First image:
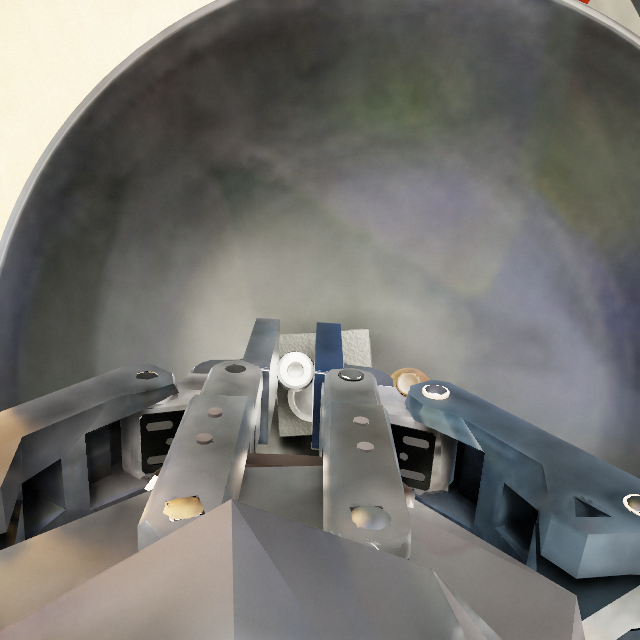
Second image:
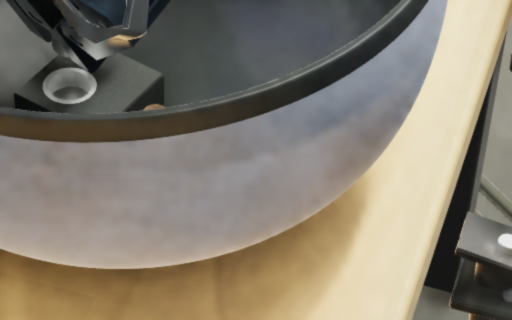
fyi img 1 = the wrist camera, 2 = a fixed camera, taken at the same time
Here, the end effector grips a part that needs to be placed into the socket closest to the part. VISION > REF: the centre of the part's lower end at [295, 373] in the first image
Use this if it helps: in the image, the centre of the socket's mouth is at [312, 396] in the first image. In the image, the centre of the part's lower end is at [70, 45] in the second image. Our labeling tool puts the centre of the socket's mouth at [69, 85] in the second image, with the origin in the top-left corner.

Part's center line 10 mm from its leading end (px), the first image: [295, 370]
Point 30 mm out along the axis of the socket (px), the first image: [307, 391]
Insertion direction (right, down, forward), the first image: [0.04, 0.16, 0.99]
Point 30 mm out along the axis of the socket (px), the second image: [65, 5]
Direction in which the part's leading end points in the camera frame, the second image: [-0.10, 0.68, 0.73]
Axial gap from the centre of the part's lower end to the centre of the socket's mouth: 8.5 mm
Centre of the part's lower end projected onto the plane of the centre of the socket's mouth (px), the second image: [72, 66]
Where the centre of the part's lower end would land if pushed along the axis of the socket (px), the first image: [297, 375]
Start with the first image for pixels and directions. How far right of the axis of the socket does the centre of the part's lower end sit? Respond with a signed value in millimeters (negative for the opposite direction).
-4.8
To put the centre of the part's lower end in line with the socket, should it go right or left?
Right
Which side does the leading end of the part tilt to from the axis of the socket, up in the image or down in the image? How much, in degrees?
0°
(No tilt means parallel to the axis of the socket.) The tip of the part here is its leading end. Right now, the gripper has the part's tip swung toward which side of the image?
Left
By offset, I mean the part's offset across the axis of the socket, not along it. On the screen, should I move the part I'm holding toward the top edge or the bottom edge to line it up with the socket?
bottom
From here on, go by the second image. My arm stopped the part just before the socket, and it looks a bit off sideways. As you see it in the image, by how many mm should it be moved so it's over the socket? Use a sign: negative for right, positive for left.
+1.0 mm
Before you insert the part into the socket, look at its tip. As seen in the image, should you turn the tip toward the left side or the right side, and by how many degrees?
The right side, 3 degrees
